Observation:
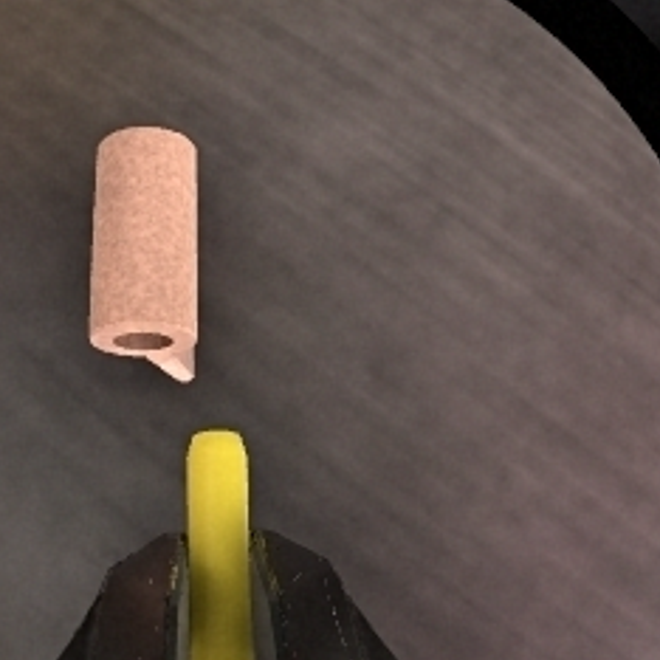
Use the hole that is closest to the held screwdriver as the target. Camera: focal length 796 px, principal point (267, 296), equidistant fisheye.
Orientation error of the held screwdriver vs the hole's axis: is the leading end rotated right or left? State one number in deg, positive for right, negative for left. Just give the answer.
0.8
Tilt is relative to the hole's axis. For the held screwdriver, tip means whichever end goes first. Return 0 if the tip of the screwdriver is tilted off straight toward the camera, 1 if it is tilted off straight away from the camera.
1
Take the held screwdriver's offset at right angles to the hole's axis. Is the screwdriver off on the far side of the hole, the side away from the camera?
No
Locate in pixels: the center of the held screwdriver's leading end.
(216, 436)
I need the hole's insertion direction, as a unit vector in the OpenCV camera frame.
[-0.04, -0.94, 0.34]
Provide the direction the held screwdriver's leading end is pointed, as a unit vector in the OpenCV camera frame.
[-0.03, -0.91, 0.41]
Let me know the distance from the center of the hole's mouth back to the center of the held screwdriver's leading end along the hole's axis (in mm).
15.5
